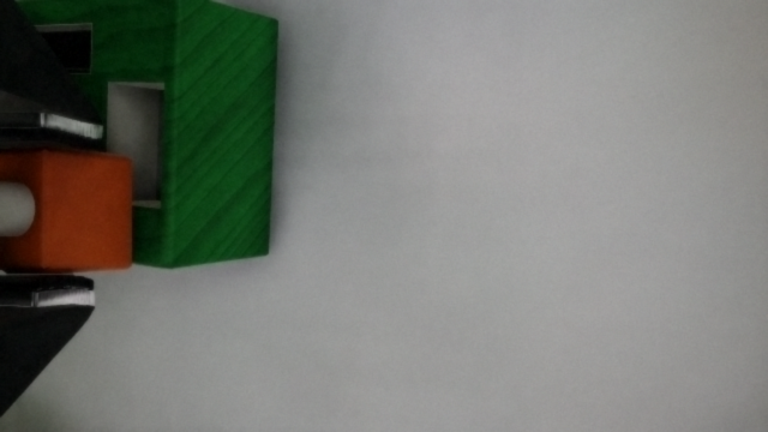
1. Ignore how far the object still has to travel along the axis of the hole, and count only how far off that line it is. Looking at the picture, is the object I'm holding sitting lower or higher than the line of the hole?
lower
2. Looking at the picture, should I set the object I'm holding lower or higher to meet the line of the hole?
higher
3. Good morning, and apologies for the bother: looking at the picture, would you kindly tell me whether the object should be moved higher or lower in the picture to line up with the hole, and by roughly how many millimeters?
Higher, by 15 mm
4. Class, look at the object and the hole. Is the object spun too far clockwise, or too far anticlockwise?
anticlockwise
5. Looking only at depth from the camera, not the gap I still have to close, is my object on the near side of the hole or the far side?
It's on the far side.
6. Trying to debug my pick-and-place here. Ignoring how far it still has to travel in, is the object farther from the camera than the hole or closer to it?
Farther
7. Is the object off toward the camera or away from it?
away
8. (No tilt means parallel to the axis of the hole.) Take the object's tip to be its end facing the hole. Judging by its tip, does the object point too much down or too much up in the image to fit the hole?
down
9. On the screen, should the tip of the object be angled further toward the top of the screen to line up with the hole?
Yes
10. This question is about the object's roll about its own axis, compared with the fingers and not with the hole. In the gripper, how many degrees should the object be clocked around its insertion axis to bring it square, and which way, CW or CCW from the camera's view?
3° CW
